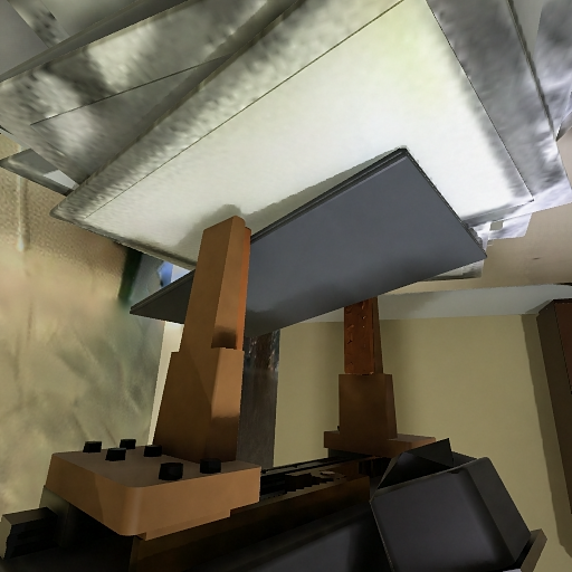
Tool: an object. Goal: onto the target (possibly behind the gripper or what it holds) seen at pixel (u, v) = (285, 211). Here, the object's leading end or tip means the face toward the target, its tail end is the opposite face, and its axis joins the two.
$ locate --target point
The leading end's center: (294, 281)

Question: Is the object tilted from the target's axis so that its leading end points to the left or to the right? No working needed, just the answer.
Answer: left

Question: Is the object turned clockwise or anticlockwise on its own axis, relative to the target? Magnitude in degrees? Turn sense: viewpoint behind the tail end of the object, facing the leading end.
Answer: 0 degrees

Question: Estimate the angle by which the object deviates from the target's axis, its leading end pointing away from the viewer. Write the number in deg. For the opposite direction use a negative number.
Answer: 6

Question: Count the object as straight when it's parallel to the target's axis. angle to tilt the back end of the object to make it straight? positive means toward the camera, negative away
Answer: -6°

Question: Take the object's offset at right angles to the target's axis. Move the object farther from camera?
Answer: No

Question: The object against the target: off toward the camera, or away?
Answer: away
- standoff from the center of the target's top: 10 mm
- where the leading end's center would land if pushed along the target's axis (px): (295, 256)
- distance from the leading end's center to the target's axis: 33 mm
